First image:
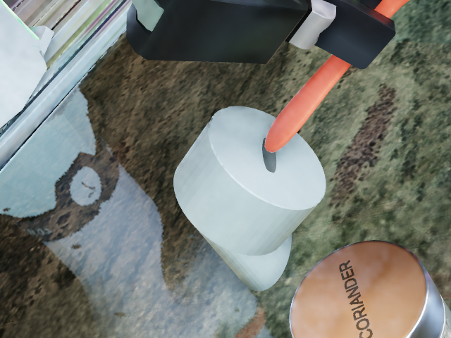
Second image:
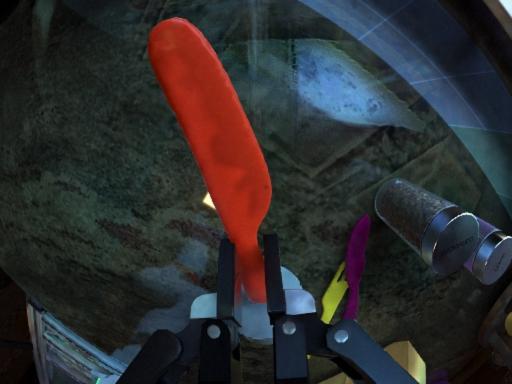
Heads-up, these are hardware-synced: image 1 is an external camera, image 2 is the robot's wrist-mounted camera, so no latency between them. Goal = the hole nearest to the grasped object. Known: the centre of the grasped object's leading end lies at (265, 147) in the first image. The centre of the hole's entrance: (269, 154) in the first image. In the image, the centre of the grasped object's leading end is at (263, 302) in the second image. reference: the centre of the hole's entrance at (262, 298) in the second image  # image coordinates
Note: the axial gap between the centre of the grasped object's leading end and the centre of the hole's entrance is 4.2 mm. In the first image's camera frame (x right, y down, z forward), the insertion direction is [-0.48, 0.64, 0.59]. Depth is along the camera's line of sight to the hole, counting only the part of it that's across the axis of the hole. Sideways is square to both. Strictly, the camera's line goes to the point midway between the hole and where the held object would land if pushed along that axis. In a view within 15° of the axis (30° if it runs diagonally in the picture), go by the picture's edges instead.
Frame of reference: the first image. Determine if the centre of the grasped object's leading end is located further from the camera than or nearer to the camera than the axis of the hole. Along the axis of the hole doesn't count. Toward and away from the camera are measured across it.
nearer

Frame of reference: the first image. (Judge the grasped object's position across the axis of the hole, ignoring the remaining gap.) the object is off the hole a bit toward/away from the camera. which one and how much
toward, 3.2 mm

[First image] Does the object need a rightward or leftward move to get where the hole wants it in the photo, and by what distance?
Rightward, 3.3 mm

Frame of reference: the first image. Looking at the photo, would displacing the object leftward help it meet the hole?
No

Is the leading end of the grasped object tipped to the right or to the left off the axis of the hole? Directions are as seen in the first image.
left

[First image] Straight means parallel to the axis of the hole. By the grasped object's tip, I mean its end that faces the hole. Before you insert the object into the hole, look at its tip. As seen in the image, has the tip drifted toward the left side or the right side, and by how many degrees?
The left side, 3 degrees
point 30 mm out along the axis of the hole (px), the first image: (304, 110)
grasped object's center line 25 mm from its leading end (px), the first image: (297, 111)
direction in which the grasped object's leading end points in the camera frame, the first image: [-0.52, 0.62, 0.59]
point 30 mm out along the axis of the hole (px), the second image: (256, 285)
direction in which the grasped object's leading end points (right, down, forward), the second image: [0.13, 0.70, 0.71]
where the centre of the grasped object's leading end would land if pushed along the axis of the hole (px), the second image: (264, 304)
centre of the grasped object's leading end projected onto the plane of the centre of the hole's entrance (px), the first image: (261, 153)

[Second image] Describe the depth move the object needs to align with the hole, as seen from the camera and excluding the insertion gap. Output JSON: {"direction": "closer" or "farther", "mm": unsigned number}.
{"direction": "farther", "mm": 4.6}

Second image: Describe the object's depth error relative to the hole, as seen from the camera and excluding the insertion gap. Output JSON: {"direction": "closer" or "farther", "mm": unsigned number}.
{"direction": "closer", "mm": 4.6}
